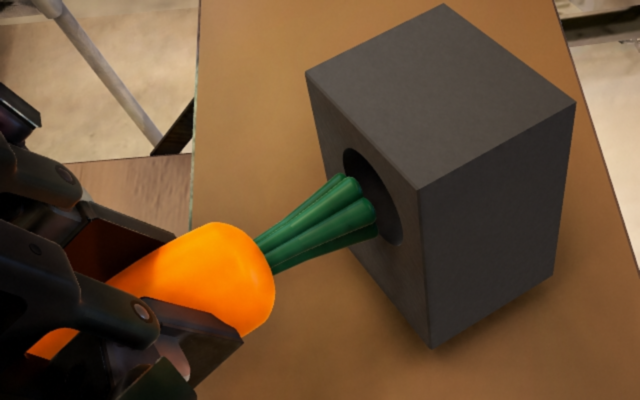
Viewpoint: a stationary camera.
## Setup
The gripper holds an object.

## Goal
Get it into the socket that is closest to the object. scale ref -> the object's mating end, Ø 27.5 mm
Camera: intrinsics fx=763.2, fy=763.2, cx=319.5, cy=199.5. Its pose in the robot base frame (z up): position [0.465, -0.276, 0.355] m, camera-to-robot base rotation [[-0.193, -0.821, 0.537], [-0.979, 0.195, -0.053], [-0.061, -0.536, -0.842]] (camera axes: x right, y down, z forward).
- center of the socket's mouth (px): (371, 197)
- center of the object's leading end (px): (362, 201)
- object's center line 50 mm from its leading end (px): (199, 294)
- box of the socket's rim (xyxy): [342, 148, 402, 246]
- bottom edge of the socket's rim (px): (398, 245)
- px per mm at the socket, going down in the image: 3.7
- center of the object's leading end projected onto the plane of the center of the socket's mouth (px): (369, 198)
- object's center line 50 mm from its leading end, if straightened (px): (198, 292)
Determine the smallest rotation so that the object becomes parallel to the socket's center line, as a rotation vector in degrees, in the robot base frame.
[0, 0, -1]
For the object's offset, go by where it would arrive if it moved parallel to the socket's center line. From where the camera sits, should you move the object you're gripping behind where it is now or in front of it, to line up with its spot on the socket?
In front
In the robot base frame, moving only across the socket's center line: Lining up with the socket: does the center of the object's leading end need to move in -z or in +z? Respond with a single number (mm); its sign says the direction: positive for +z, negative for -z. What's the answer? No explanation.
2
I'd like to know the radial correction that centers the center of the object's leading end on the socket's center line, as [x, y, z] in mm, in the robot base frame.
[-1.0, -0.4, 1.7]
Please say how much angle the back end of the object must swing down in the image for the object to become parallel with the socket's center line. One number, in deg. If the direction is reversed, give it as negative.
-1
